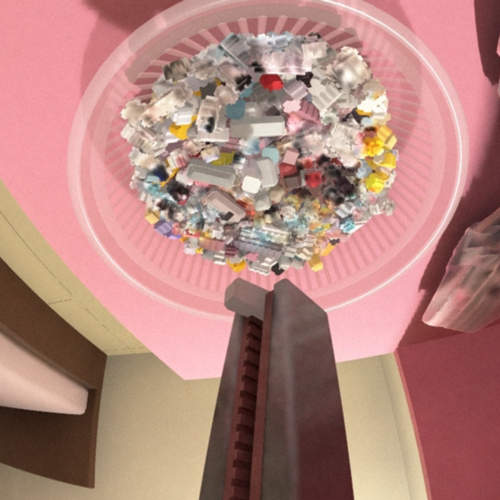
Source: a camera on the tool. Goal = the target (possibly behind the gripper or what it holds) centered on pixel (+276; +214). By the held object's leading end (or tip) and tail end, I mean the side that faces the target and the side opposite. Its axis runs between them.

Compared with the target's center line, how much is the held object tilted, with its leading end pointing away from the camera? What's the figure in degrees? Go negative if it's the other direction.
3
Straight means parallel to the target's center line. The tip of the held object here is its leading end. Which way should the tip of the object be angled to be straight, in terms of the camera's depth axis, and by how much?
Toward the camera, 3°
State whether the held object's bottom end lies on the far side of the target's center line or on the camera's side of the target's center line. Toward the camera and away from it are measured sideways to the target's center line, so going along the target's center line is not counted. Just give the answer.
camera's side
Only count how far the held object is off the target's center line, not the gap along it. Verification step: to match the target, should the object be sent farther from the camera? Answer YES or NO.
YES
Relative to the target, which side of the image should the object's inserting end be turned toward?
Left
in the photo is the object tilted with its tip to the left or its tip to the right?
right
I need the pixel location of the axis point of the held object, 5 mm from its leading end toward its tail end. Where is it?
(259, 309)
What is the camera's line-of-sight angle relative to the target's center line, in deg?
39 deg
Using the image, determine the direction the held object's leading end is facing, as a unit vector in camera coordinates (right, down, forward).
[-0.03, -0.78, 0.63]
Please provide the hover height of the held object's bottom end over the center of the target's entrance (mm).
37.4 mm
